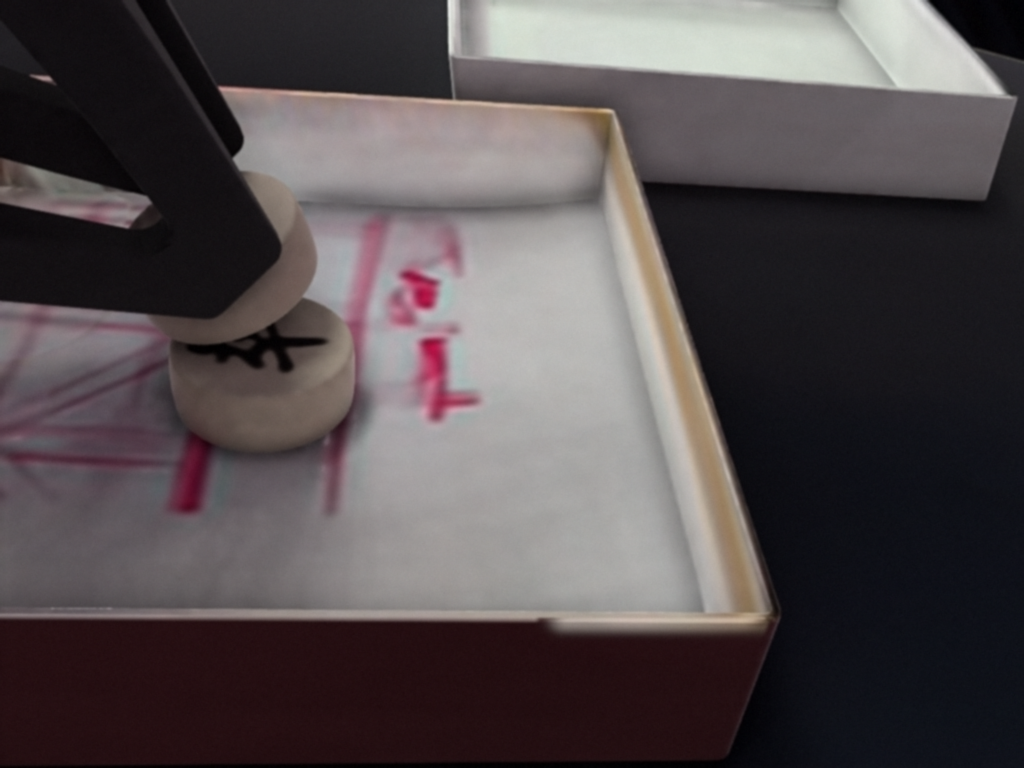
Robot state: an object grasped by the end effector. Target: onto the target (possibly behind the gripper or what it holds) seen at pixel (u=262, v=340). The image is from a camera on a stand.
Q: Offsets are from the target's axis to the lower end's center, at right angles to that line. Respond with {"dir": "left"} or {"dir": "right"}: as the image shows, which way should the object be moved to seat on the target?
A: {"dir": "right"}
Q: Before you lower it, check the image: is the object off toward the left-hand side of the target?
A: Yes
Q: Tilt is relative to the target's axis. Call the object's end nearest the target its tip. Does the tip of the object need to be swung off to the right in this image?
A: No.
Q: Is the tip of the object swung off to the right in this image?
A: Yes.
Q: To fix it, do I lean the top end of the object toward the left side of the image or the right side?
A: Right side
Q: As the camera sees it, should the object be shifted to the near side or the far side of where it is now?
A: the near side
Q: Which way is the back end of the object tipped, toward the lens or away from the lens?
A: Toward the lens
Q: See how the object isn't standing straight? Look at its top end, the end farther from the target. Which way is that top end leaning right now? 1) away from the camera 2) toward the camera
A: 2
